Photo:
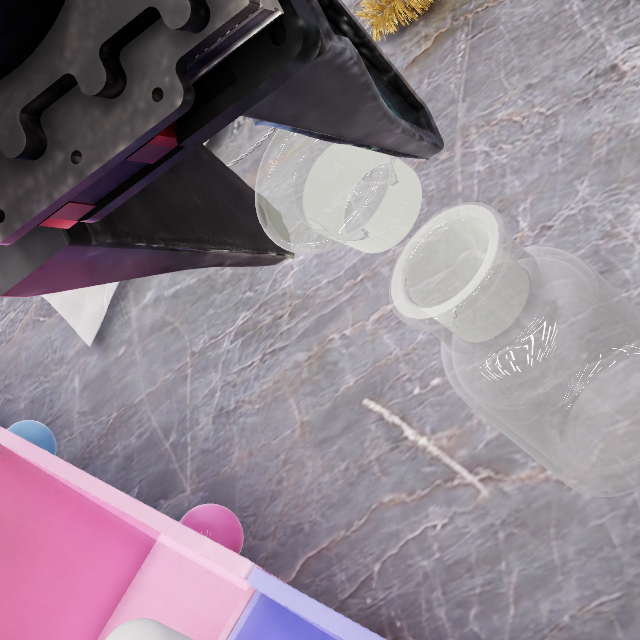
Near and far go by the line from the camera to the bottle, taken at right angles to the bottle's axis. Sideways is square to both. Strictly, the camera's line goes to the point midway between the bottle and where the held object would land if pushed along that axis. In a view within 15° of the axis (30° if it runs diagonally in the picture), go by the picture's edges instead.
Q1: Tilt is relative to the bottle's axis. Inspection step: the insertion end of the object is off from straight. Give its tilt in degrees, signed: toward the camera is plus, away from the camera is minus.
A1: -13°

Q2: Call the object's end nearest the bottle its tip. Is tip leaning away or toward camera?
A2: away

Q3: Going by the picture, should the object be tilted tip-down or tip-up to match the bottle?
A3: tip-down

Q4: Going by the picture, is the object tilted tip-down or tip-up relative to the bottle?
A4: tip-up

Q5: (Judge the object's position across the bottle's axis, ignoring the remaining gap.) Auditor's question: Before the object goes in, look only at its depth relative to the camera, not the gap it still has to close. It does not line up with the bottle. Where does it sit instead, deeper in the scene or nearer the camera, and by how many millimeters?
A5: Deeper in the scene, 3.5 mm

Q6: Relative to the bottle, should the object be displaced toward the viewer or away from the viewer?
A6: Toward the viewer

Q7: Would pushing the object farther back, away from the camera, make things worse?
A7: Yes
